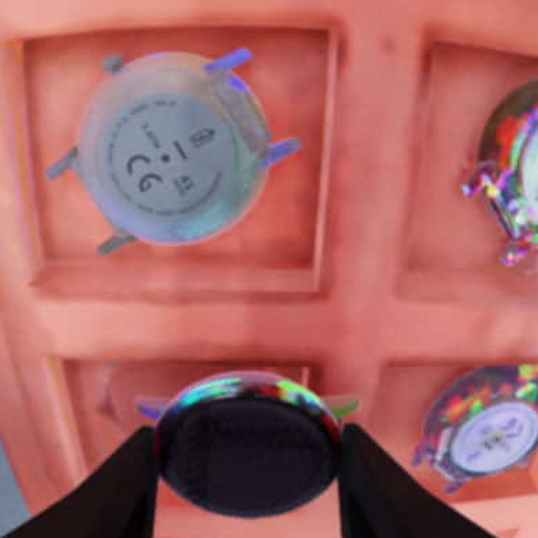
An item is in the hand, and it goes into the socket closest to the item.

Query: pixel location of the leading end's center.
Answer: x=248, y=431
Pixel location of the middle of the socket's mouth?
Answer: x=176, y=444
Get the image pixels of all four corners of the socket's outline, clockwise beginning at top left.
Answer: x=39, y=354, x=310, y=366, x=293, y=511, x=79, y=498
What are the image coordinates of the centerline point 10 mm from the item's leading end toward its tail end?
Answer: x=247, y=461
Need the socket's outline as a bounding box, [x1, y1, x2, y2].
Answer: [39, 354, 310, 511]
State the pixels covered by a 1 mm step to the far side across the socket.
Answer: 2.5
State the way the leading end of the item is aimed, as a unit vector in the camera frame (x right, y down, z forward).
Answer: [0.02, -0.46, 0.89]
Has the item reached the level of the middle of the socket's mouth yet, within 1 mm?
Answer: No
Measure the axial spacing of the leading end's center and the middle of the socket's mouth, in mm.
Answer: 10.9 mm
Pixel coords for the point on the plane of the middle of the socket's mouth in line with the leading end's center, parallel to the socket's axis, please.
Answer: x=249, y=401
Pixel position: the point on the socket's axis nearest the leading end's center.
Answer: x=170, y=473
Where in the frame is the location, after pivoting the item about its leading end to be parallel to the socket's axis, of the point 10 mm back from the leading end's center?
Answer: x=247, y=461
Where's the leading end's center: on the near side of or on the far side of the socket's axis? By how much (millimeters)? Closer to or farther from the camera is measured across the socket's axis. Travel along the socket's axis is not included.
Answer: Near side, 18.7 mm
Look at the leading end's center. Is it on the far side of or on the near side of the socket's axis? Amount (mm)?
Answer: Near side, 18.7 mm
